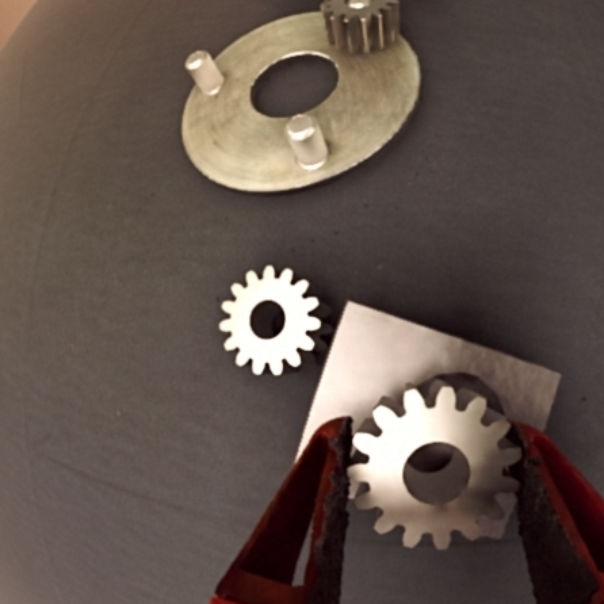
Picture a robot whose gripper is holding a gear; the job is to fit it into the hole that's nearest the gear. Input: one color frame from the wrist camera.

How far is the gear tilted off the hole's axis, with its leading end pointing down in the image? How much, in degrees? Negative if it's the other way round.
1

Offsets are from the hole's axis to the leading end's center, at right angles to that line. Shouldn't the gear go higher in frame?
Yes

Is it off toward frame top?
No
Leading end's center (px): (428, 449)
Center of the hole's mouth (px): (455, 435)
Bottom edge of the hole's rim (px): (454, 495)
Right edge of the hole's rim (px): (517, 433)
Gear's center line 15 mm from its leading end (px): (432, 462)
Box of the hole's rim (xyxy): [392, 372, 516, 494]

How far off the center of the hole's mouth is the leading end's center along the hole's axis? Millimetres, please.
Can't tell exactly from nearly end-on: probably 8 to 22 mm. A side view would settle it.
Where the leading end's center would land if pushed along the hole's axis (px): (426, 439)
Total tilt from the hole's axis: 1°
